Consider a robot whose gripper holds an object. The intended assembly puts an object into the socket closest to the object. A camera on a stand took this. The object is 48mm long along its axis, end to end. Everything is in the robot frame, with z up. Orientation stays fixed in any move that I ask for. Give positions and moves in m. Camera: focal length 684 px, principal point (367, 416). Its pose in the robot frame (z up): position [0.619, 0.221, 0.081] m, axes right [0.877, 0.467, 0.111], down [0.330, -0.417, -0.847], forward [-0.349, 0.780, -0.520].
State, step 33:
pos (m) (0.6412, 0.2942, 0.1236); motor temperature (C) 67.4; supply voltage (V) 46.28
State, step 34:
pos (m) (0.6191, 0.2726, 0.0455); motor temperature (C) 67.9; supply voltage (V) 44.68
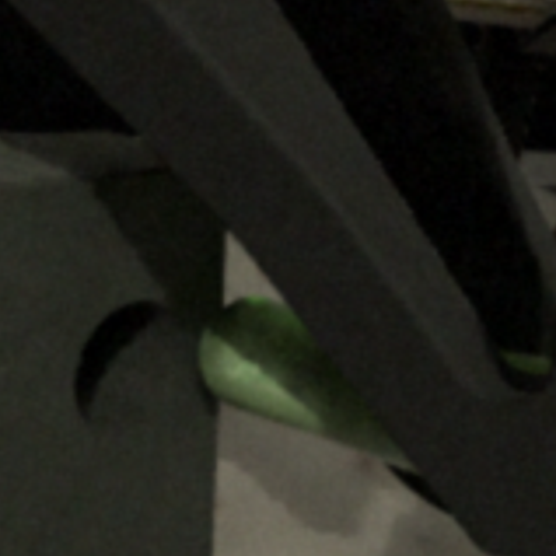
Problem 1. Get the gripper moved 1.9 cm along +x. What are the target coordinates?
(0.6381, 0.2726, 0.0455)
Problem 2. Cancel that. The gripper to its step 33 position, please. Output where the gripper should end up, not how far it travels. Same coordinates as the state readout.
(0.6412, 0.2942, 0.1236)
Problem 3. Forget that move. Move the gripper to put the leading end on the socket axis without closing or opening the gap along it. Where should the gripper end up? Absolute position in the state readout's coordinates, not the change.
(0.6191, 0.2611, 0.0455)
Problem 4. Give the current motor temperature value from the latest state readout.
67.9 C
